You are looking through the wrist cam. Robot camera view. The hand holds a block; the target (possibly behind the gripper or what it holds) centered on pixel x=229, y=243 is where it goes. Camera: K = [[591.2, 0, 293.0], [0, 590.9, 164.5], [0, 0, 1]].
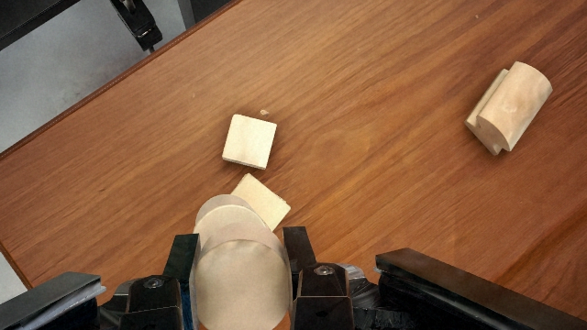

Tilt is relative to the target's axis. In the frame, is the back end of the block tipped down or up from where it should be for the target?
down
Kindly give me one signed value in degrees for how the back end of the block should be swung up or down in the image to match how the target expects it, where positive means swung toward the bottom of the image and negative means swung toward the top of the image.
-9°
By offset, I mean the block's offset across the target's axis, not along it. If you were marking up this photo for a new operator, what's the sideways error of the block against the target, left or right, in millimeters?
Right, 4.7 mm
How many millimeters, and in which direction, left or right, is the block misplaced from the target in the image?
4.7 mm, right
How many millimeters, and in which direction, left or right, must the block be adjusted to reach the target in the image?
4.7 mm, left
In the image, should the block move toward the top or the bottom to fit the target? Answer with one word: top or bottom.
top
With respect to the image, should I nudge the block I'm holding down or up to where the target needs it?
up
